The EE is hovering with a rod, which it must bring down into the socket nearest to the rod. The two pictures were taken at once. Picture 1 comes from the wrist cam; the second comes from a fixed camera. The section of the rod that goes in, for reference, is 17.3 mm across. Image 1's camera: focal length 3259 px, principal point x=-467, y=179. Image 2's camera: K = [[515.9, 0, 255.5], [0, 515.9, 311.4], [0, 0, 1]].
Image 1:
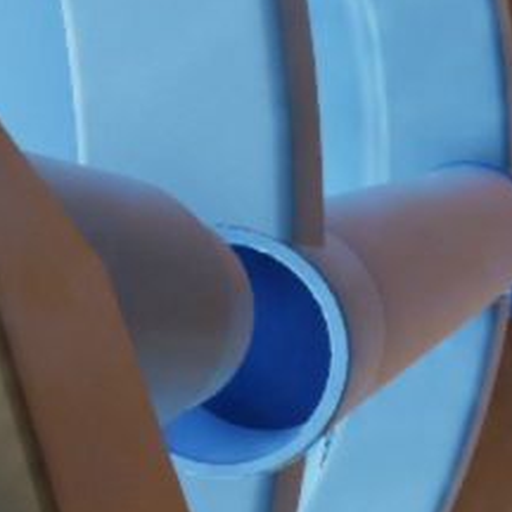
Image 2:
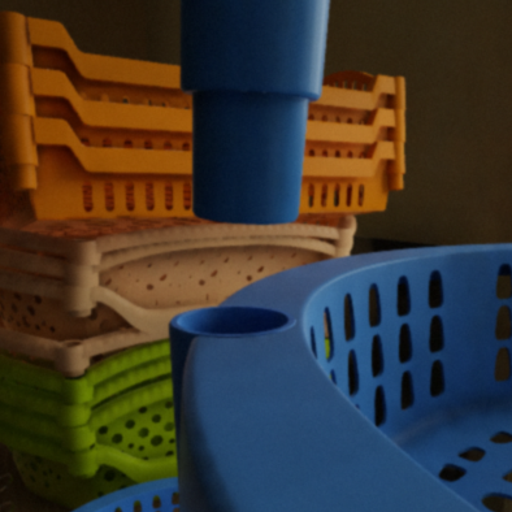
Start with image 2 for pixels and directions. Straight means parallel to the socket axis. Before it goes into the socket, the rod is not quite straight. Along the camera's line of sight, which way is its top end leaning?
Toward the camera

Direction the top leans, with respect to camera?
Toward the camera.

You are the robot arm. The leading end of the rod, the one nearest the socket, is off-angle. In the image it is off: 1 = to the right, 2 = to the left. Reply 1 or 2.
2

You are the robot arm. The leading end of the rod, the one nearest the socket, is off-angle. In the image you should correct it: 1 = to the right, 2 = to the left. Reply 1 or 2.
1

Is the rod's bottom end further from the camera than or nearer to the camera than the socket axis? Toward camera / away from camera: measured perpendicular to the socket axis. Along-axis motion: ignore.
Nearer
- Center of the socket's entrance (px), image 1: x=218, y=352
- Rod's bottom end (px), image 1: x=152, y=312
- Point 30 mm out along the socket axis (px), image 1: x=155, y=382
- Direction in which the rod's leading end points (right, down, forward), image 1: [0.41, 0.06, 0.91]
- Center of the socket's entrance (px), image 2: x=233, y=319
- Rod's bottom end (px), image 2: x=245, y=216
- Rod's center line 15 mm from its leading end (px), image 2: x=249, y=118
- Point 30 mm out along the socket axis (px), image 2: x=230, y=144
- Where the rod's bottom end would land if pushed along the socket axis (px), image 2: x=246, y=325
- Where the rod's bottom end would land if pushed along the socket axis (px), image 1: x=190, y=298
